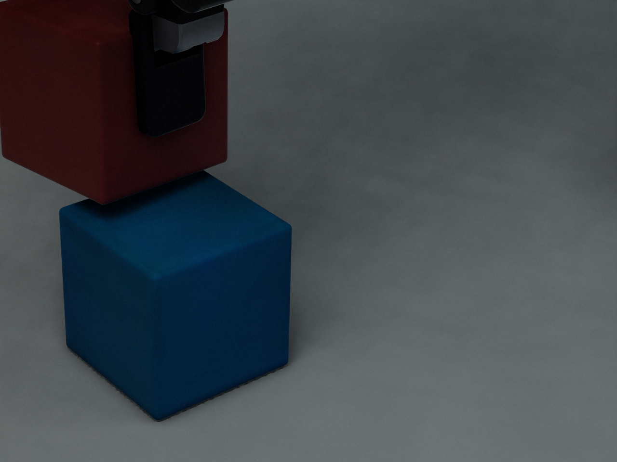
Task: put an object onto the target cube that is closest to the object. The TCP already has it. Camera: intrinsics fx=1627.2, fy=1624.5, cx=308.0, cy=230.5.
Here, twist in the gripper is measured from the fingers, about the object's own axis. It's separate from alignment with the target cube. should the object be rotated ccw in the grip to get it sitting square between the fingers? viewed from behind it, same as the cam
no
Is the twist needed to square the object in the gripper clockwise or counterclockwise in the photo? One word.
clockwise
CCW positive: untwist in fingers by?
-2°
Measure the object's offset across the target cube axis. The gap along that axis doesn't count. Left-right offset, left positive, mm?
17.4 mm
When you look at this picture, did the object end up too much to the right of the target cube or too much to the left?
left
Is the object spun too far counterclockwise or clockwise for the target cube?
Counterclockwise
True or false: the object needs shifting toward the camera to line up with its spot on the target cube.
True
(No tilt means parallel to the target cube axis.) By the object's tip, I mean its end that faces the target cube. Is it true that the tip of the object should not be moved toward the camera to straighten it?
Yes
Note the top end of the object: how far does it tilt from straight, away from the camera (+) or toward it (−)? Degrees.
5°
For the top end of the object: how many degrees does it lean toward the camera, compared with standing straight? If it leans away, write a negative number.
-5°
